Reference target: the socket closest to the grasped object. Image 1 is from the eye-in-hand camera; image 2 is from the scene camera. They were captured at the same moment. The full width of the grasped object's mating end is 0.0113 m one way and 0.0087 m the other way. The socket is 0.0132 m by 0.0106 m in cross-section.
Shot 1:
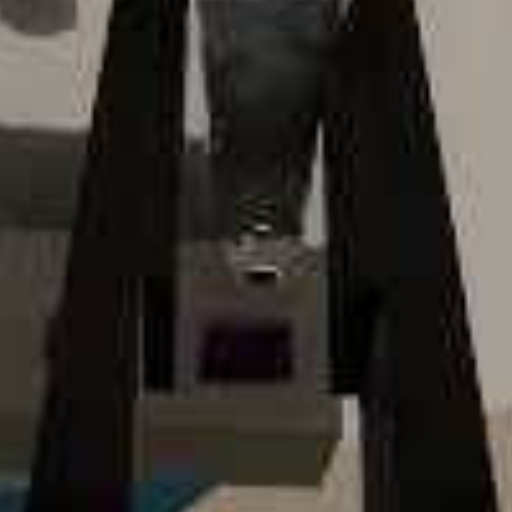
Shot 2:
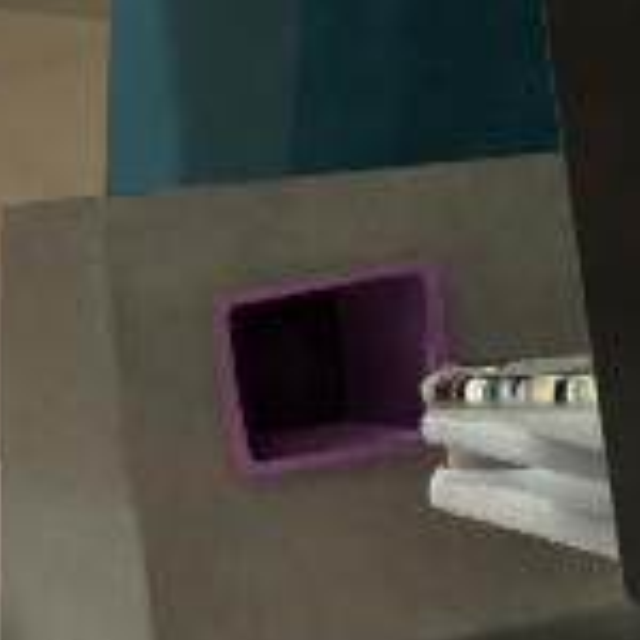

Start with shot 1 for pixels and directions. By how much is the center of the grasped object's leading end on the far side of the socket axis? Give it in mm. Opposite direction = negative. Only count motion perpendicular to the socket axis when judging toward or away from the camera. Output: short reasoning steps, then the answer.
Shot 1: leading end at (262,269), socket at (247,350)
Shot 2: leading end at (463,425), socket at (336,365)
Let g be the gap along the axis, d the offset away from shot 1's camera, and s the offset to the right in shot 1
s ≈ -0.5 mm
In shot 1 it looks 11.2 mm out along the axis: 0.46 g + 0.89 d = 11.2
In shot 2 it looks 2.8 mm across the axis (down is positive): 1.0 d + 0.01 s = 2.8
Solving: g = 18.9 mm, d = 2.8 mm
=> 2.8
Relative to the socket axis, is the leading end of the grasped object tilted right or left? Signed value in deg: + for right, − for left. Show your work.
Leading end at (262,269)
50 mm back along its center line: (269,32)
If it were straight, that would be at (314,39)
The difference has a component of 45.9 px left
At about 9.21 px/mm, that's 45.9 / 9.21 = 5.0 mm
Its rear end leans asin(5.0 / 50) = 6° that way, so its leading end points right
=> 6
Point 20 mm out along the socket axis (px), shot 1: (263,283)
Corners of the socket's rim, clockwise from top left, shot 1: (202,316), (291,320), (292,385), (201,380)
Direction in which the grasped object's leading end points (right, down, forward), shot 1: [0.00, 0.64, 0.77]
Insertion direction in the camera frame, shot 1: [-0.10, 0.62, 0.77]
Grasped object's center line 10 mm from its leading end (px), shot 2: (557,435)
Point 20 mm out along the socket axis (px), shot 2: (466,376)
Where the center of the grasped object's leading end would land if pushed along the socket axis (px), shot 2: (341,410)
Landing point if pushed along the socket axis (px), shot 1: (247,333)
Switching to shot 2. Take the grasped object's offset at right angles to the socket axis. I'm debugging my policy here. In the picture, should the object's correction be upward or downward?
Upward
